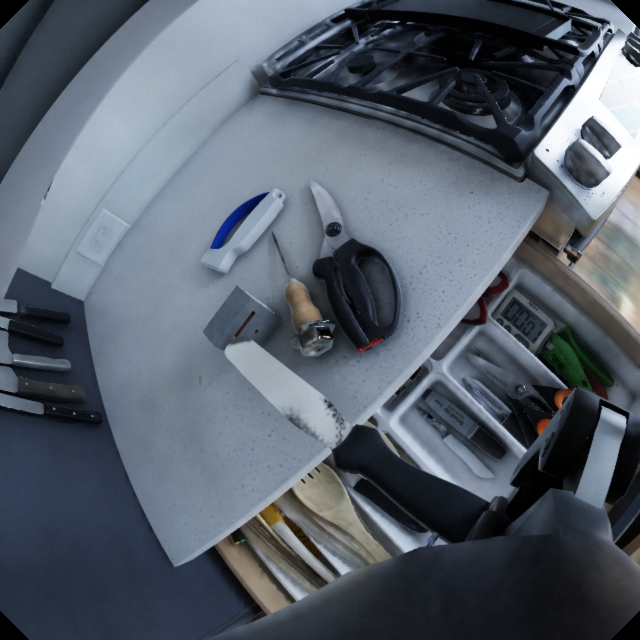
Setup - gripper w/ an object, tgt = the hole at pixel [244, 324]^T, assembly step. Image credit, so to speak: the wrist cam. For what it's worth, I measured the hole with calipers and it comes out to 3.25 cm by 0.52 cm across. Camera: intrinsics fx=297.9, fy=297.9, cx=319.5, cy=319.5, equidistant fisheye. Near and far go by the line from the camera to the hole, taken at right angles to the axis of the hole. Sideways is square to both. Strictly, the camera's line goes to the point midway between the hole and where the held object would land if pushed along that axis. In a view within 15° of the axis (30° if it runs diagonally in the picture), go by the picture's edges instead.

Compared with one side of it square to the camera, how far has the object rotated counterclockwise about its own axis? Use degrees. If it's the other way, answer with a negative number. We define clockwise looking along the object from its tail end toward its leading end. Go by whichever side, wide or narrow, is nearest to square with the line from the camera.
-14

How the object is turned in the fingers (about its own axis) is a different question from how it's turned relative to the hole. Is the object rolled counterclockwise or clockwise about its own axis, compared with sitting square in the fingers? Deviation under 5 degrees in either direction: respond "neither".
clockwise

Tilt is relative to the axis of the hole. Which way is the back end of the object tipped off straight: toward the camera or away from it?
The back end is tipped toward the camera.

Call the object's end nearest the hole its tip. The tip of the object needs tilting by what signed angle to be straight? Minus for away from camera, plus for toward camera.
+13°

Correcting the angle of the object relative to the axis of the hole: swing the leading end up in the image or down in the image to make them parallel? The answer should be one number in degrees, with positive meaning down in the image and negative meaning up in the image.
-4

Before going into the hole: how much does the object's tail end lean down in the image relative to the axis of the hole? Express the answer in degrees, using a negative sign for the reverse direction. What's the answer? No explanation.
-4

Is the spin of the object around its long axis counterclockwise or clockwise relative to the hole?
clockwise

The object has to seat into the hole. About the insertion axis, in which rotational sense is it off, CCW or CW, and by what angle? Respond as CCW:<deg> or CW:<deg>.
CW:26

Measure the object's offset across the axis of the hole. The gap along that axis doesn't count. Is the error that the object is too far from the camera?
No

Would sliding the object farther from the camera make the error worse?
No

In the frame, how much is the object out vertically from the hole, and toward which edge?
20 mm, toward the bottom edge

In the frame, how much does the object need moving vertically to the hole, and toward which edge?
20 mm, toward the top edge
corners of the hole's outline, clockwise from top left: (252, 310), (255, 312), (236, 338), (232, 337)
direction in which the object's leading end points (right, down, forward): [-0.67, -0.36, 0.65]
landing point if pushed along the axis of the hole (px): (227, 337)
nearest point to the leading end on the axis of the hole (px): (248, 329)
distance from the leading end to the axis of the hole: 20 mm
